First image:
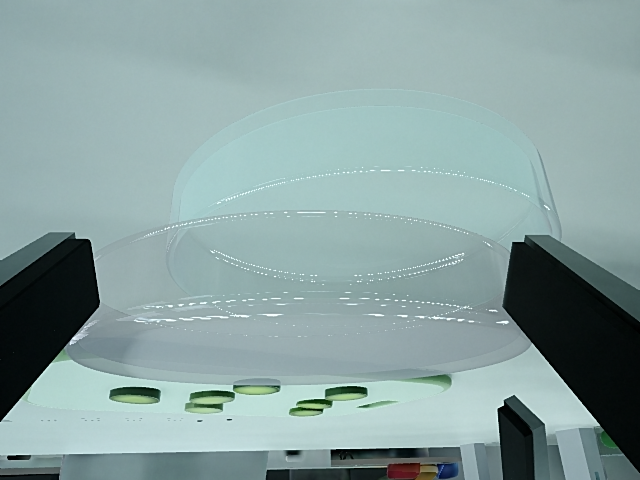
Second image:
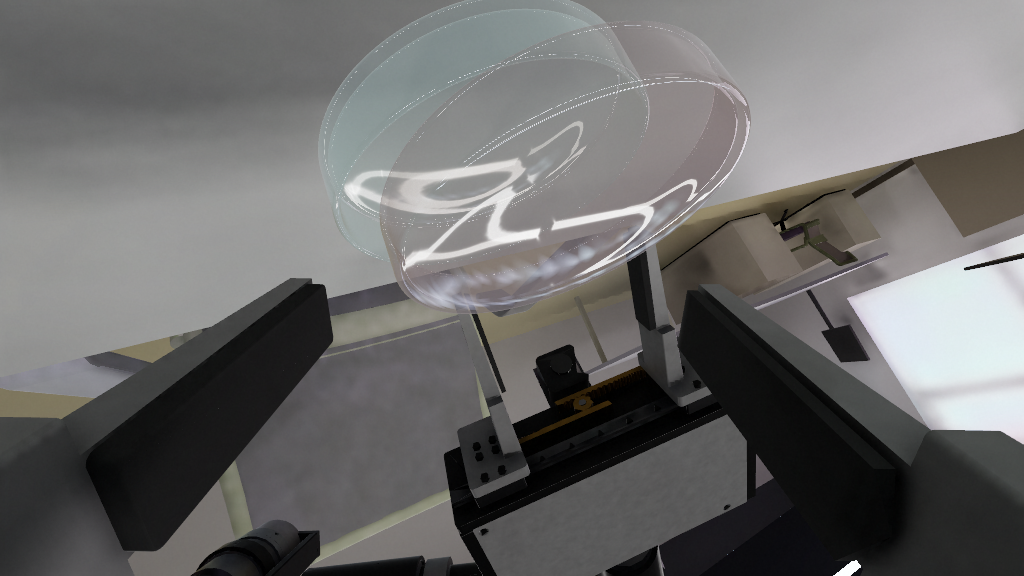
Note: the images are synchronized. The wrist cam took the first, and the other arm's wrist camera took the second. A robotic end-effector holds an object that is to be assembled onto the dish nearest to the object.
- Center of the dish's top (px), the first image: [359, 275]
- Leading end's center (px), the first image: [302, 297]
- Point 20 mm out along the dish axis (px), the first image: [365, 351]
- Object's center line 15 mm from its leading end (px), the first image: [303, 356]
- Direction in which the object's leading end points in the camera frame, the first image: [-0.03, -0.93, 0.37]
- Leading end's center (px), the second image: [552, 188]
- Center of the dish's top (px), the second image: [500, 190]
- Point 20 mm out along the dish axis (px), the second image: [523, 246]
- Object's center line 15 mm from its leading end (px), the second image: [572, 228]
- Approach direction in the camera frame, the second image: [-0.35, -0.89, 0.27]
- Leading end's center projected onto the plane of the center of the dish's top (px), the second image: [545, 174]
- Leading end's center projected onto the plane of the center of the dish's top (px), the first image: [302, 277]
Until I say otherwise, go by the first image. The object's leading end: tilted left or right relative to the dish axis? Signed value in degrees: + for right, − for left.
1
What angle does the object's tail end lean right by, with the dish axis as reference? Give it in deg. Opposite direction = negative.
-1
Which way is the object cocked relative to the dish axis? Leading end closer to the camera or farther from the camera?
Closer
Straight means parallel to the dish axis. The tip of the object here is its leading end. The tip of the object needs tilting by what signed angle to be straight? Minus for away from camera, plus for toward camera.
-4°
